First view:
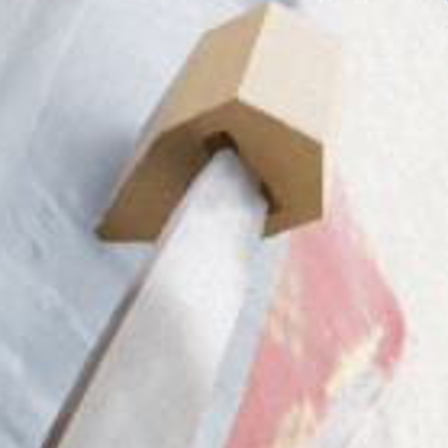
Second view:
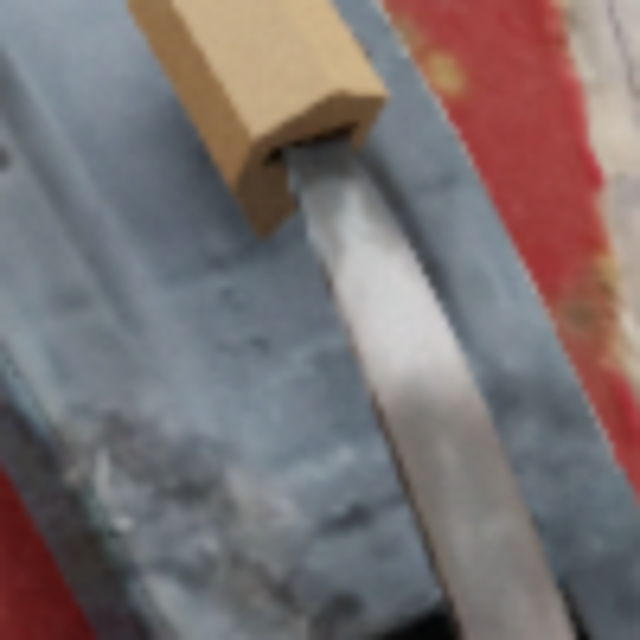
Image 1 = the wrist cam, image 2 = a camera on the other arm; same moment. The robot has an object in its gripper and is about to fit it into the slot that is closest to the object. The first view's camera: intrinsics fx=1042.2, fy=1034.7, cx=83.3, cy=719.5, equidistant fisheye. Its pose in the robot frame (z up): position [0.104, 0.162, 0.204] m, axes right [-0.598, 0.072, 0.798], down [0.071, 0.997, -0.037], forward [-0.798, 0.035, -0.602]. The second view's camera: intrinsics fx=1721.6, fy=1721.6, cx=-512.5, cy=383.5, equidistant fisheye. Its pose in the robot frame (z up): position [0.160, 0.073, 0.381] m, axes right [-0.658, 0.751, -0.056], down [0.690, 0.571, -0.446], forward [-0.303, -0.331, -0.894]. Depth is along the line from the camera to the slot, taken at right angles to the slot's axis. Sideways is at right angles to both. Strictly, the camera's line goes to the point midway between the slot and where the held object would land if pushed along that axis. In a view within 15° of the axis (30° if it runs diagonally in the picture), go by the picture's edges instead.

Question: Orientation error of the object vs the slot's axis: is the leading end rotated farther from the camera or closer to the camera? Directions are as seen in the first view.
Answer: farther
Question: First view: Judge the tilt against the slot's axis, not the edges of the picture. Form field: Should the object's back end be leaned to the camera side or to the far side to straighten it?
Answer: The back end should be leaned 5° to the far side.
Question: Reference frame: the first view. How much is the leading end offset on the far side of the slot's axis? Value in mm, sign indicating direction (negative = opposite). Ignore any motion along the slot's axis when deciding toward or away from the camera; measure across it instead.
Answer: -0.2
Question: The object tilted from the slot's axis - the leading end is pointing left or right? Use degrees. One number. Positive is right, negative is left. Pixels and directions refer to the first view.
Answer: 4
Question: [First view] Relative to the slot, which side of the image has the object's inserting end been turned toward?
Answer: Right
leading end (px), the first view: (244, 177)
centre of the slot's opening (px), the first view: (242, 175)
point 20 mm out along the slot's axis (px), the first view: (224, 232)
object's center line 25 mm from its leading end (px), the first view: (215, 238)
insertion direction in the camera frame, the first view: [0.27, -0.87, 0.41]
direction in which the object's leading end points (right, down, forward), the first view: [0.31, -0.81, 0.49]
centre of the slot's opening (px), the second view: (310, 144)
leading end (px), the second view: (314, 146)
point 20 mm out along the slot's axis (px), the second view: (359, 229)
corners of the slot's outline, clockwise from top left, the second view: (268, 149), (359, 120), (350, 138), (260, 167)
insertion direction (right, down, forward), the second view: [-0.27, -0.85, 0.44]
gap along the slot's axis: 0.9 mm
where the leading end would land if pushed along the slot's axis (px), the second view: (312, 142)
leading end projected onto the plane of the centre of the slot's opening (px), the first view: (245, 175)
